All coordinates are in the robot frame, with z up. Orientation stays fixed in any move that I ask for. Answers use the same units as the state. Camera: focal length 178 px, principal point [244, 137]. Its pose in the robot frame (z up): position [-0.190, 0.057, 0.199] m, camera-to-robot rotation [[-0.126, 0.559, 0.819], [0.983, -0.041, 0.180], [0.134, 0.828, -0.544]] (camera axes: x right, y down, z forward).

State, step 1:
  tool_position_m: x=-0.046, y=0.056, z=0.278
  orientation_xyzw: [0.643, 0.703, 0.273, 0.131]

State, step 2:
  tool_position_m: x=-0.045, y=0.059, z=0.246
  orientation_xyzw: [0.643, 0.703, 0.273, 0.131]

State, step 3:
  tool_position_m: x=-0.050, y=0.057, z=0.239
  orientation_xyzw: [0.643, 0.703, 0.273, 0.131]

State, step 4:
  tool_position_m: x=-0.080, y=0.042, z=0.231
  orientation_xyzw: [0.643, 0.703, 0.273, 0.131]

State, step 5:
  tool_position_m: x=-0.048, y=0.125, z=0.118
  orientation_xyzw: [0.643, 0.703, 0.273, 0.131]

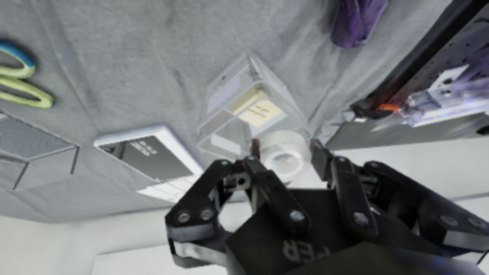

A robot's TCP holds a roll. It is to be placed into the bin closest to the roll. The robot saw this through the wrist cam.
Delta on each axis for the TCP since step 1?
x=-0.002, y=0.069, z=-0.160

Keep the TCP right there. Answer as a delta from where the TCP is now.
x=0.000, y=0.000, z=0.000
